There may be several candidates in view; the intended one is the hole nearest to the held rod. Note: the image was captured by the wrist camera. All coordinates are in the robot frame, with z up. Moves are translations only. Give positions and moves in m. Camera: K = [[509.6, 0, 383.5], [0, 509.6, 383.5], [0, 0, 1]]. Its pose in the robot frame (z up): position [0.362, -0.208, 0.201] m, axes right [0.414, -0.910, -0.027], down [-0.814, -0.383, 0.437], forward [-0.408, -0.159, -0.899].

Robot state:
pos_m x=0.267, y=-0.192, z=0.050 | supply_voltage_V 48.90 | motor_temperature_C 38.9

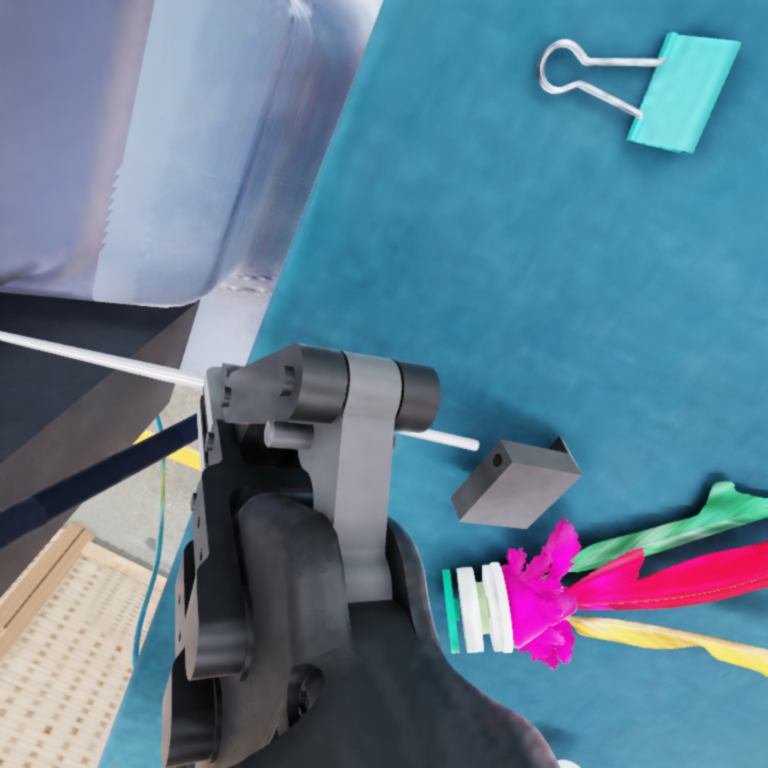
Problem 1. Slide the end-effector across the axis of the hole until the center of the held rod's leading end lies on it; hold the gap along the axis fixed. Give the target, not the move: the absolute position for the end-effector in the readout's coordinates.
x=0.267, y=-0.195, z=0.057
